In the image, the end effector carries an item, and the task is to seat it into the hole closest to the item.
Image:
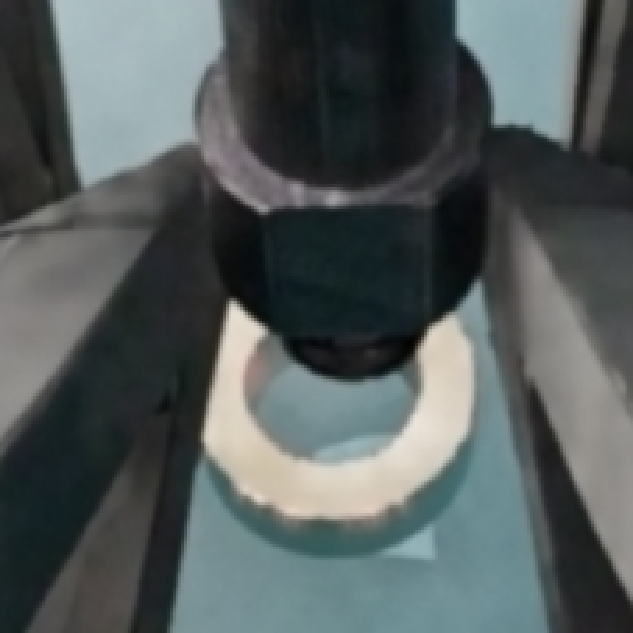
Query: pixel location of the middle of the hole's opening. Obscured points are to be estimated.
[333, 382]
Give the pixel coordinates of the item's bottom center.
[351, 327]
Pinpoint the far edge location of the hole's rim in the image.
[325, 303]
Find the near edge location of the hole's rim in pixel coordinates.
[341, 464]
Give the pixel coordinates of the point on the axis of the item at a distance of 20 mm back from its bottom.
[343, 164]
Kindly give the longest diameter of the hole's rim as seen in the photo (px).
177
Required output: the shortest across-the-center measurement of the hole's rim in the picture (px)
160
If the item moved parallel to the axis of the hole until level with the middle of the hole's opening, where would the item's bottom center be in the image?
[361, 438]
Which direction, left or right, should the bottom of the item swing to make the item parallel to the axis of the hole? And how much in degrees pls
1° right
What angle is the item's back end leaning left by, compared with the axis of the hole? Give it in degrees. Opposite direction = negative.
-1
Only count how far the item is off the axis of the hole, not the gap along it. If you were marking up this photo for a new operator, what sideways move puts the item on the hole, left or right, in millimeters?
Left, 1.9 mm
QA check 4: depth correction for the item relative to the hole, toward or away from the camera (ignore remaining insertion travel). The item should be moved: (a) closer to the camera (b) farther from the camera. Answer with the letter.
b
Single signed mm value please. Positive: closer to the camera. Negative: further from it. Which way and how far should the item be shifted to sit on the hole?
-5.5
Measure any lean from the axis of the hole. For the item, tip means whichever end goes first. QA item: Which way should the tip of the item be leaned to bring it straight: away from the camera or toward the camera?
The tip should be leaned 8° away from the camera.
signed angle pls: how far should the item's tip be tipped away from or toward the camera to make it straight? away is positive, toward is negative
+8°
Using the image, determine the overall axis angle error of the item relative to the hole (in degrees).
8
